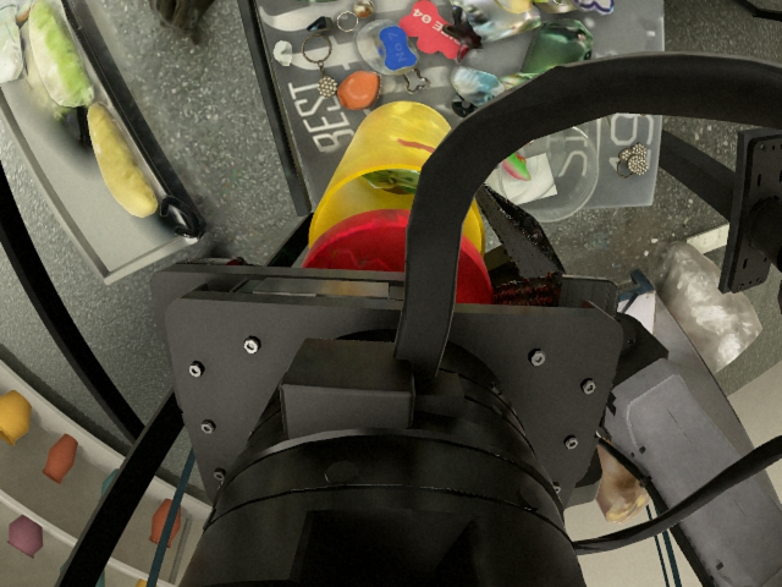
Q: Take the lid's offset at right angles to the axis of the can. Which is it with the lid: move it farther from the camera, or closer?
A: Move it closer to the camera, 16.1 mm.
